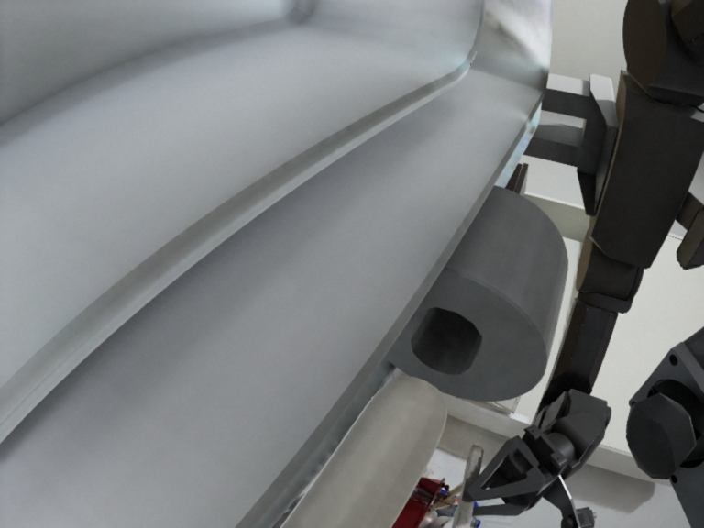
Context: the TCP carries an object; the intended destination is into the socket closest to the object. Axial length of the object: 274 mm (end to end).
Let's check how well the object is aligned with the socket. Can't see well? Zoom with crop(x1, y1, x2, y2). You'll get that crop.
crop(270, 208, 590, 528)
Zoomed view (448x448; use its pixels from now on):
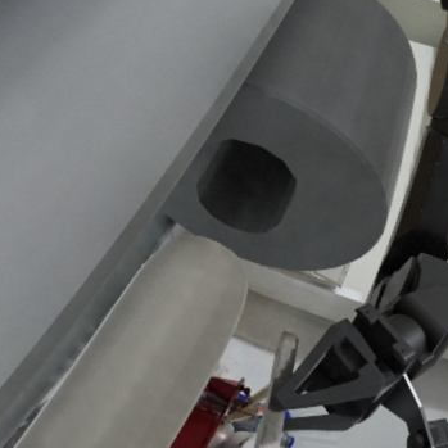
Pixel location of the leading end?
[212, 257]
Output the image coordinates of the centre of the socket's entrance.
[242, 191]
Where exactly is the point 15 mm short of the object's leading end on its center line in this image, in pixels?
[163, 342]
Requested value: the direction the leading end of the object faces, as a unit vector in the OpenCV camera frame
[0.53, -0.66, 0.54]
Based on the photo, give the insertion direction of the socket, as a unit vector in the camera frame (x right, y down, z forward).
[0.52, -0.63, 0.57]
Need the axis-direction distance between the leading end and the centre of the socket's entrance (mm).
14.7
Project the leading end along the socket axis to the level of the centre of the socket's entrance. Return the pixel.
[250, 185]
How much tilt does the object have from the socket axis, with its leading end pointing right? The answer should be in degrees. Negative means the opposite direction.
0.4
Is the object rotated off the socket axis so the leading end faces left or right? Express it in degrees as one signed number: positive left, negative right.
-0.4
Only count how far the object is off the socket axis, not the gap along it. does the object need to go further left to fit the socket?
yes
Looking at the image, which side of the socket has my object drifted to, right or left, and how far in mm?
Right, 0.6 mm
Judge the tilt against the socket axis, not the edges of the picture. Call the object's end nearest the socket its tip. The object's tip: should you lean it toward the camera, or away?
away
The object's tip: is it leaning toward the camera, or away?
toward
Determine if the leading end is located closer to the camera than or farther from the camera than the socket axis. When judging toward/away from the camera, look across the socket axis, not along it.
Closer
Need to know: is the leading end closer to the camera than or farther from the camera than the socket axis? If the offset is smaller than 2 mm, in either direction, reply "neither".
Closer
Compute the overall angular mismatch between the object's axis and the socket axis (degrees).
2.6
